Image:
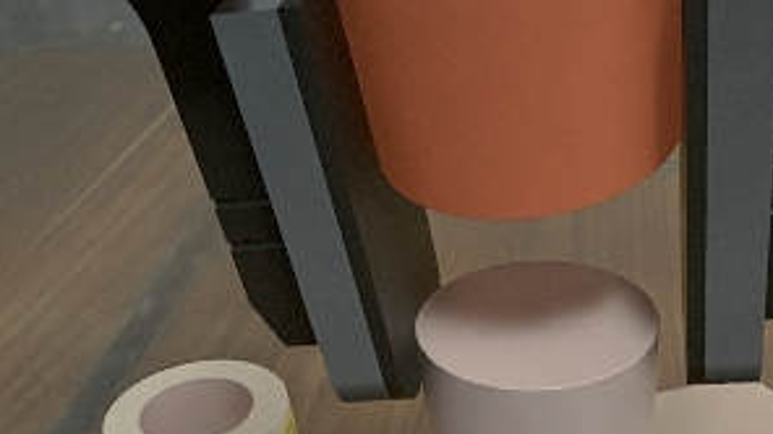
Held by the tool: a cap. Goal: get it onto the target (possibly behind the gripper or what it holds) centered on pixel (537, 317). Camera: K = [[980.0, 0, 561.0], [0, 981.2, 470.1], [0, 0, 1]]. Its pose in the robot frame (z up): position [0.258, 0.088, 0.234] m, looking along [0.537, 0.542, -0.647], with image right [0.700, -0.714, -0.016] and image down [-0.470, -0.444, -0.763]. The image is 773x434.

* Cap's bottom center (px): (529, 131)
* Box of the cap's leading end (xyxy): [379, 57, 683, 221]
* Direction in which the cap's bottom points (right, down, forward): [0.10, 0.65, 0.75]
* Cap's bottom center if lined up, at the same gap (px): (531, 145)
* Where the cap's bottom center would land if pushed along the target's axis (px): (536, 301)
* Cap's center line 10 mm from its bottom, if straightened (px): (525, 10)

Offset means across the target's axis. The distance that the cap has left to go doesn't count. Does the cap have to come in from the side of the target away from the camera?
Yes

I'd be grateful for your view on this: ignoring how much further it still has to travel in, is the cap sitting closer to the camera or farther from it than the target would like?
farther

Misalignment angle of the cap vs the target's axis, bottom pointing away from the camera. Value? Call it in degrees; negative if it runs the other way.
8

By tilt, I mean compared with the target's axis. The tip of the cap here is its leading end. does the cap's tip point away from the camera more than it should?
yes

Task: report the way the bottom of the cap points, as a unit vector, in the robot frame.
[0.17, 0.04, -0.98]

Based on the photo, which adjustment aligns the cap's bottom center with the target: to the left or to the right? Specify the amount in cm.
Right, 0.01 cm

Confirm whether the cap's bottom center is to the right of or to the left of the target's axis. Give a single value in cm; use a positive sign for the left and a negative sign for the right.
0.01

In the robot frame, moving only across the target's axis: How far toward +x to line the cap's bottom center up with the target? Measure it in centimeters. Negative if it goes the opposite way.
-0.21

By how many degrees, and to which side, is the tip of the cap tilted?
5° to the right

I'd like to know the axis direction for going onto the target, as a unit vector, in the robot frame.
[0.00, 0.00, -1.00]
